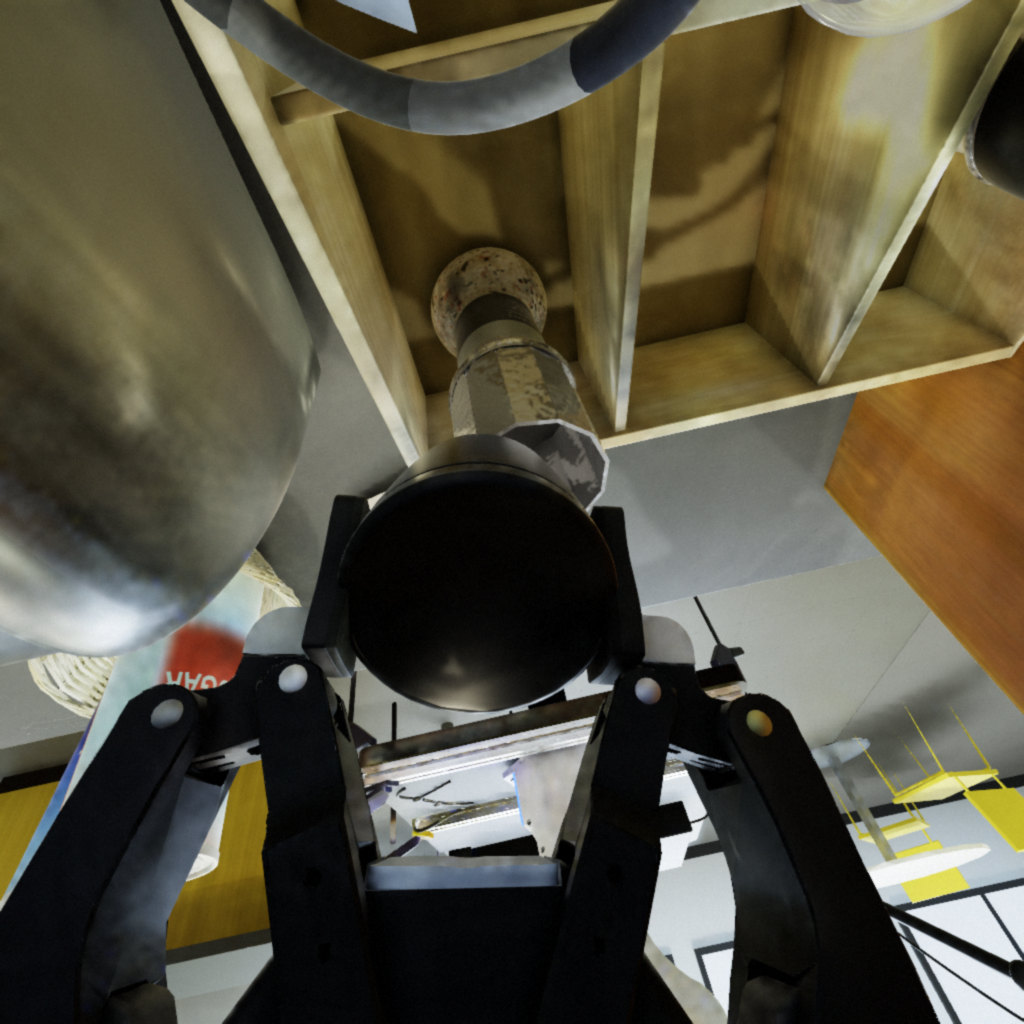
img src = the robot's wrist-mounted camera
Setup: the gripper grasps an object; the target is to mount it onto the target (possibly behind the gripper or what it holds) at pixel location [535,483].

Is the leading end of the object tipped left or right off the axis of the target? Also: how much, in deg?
Right, 1°

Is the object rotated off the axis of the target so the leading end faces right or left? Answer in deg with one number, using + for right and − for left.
1

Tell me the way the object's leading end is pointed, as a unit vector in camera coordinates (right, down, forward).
[-0.06, -0.37, 0.93]

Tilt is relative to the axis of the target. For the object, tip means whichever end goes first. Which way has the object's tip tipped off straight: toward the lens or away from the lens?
Away from the lens, by 23°.

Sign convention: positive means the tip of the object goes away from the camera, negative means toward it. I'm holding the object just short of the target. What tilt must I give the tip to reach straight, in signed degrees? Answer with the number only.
-23

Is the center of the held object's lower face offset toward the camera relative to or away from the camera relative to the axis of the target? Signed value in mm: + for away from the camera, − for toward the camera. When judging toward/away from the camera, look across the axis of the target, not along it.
-3.6

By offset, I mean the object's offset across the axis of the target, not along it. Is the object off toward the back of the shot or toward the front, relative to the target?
Toward the front

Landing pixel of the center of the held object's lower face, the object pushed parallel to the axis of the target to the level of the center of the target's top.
[477, 487]

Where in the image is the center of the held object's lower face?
[481, 514]

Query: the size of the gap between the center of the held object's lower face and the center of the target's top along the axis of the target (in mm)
12.5 mm

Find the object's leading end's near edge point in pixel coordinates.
[462, 434]
